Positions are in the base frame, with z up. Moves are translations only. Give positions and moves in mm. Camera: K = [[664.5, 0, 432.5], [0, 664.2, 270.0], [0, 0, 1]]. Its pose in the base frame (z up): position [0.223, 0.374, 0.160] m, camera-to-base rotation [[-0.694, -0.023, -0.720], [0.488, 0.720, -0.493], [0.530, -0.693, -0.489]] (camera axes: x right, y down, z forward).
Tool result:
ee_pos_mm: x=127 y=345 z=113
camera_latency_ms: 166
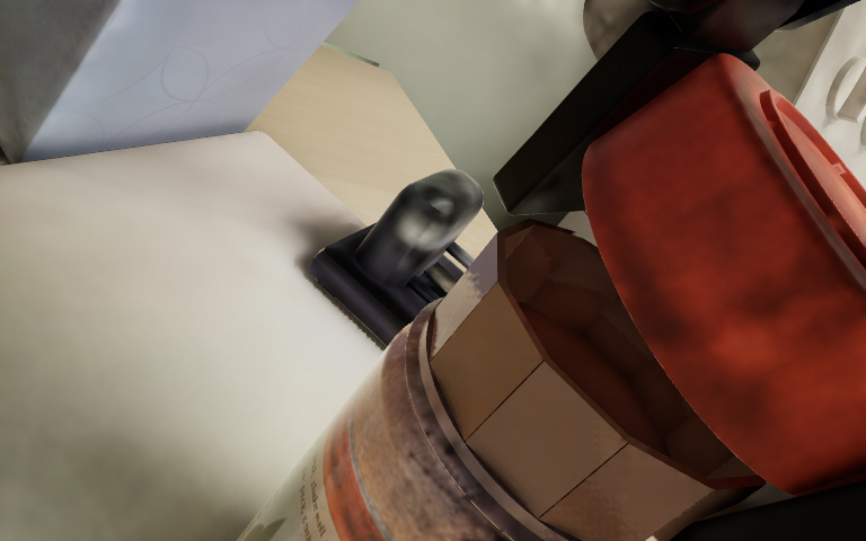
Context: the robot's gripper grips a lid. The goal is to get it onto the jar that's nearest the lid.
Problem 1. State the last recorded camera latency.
166 ms

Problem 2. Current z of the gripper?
113
